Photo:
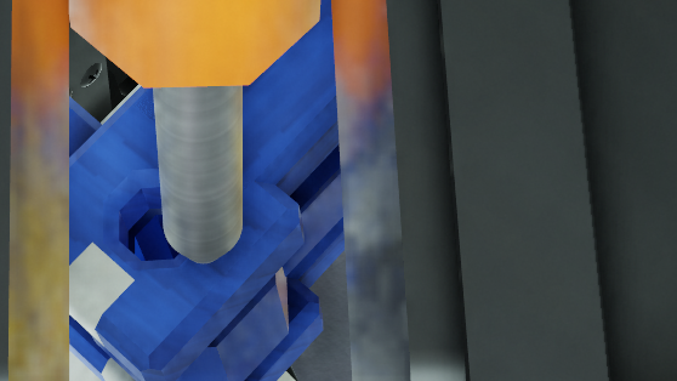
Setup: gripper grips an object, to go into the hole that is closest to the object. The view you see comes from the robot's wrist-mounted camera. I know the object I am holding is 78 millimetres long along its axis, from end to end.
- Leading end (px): [203, 247]
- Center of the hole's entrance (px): [155, 218]
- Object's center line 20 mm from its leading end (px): [198, 116]
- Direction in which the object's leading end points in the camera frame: [0.04, 0.58, 0.81]
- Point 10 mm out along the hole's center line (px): [136, 170]
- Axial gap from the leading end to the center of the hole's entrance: 8.2 mm
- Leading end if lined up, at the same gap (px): [140, 179]
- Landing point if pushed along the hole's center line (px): [215, 283]
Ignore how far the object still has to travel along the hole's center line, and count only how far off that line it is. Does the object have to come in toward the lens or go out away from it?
out
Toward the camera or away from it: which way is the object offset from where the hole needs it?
Toward
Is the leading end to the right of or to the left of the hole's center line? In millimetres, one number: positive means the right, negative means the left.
2.9
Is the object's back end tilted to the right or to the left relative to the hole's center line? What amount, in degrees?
7° right
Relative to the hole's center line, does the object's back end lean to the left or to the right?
Right
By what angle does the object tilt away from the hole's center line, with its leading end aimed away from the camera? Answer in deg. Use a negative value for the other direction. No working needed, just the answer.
-3
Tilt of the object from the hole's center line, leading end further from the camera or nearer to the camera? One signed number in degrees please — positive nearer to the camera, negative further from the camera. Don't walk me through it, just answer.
3
